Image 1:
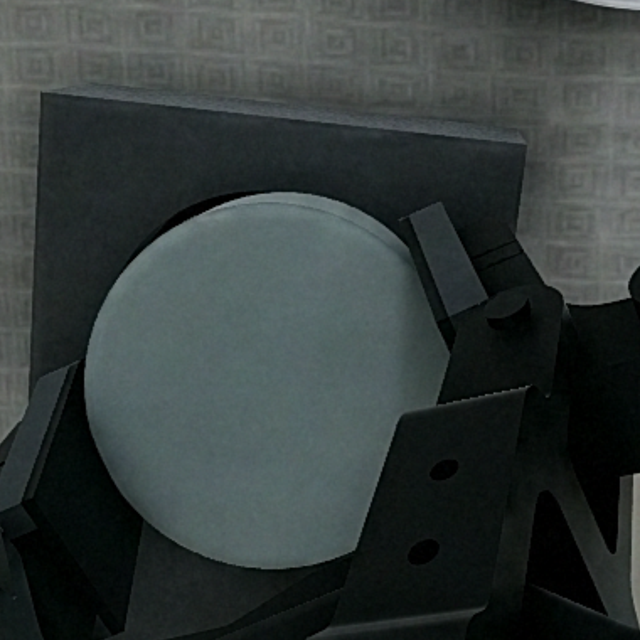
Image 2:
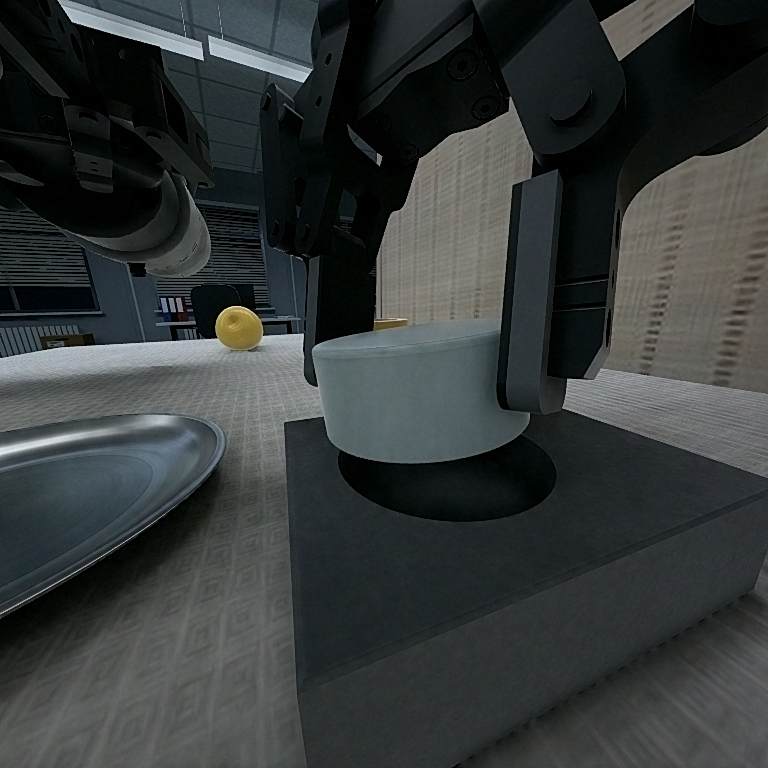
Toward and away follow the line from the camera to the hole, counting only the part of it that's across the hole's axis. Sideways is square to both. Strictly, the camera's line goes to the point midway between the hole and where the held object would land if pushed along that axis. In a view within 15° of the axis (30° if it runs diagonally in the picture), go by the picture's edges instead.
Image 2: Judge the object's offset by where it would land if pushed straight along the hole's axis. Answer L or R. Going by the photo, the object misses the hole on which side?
L
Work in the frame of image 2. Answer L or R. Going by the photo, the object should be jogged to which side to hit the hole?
R
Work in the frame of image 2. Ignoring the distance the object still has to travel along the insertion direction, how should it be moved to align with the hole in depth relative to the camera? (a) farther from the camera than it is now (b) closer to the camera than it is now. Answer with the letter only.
b
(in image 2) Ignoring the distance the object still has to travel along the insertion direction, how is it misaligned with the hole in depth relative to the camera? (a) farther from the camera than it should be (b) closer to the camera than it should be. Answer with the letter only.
a
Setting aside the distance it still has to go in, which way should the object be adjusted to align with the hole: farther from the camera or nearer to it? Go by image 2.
Nearer
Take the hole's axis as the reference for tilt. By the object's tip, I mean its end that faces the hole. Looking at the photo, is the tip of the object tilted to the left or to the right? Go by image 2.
To the right.
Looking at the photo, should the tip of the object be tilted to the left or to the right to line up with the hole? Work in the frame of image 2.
To the left.
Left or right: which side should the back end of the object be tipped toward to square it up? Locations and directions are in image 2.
Right
